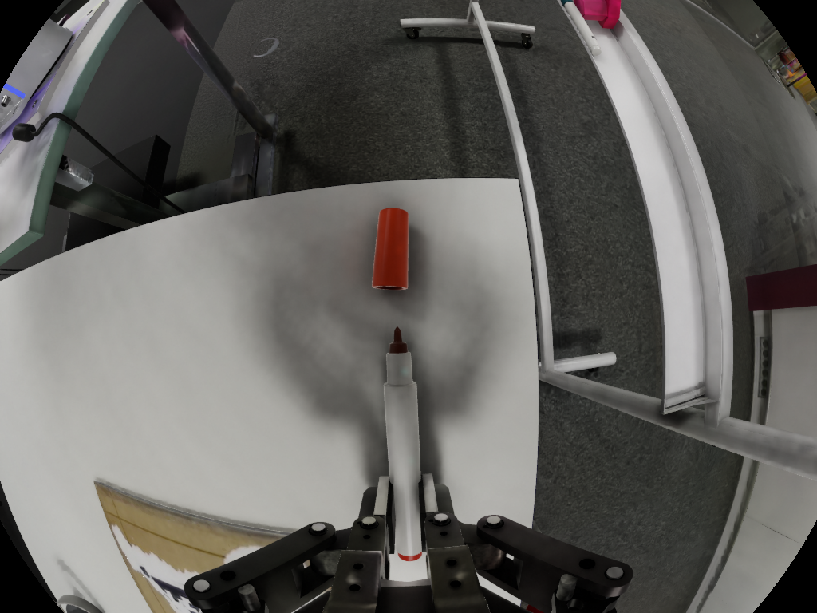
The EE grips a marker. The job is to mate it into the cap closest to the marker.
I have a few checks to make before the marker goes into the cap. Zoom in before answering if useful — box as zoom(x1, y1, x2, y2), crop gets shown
zoom(350, 270, 470, 390)
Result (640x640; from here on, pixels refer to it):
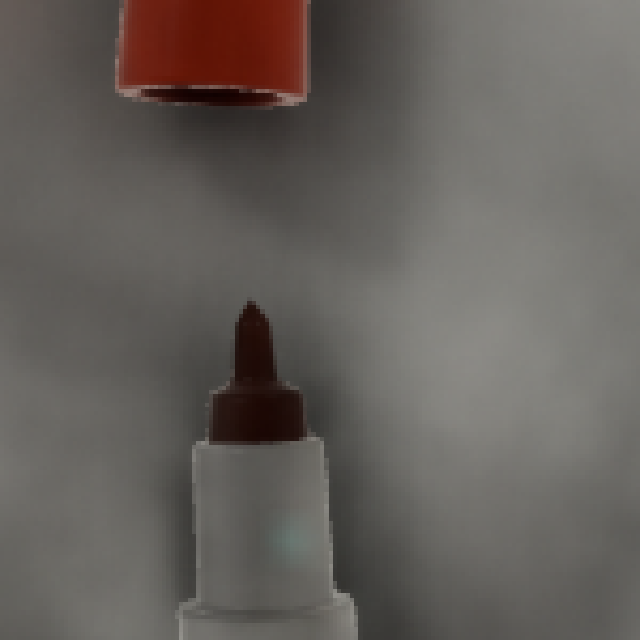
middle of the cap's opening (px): (211, 96)
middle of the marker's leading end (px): (251, 298)
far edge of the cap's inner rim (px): (211, 104)
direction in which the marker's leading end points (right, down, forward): [-0.05, -1.00, 0.06]
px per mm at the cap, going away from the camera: 1.4
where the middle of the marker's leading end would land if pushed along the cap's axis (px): (260, 98)
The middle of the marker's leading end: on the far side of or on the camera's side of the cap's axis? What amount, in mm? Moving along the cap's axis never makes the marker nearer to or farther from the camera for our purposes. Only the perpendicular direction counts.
Can't tell exactly from this view: somewhere between 8.0 mm to the camera's side and 6.0 mm to the far side. I'd look again from closer, or from another side.
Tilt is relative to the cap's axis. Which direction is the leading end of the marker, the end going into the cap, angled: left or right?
left
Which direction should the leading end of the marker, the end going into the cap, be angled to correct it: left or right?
right
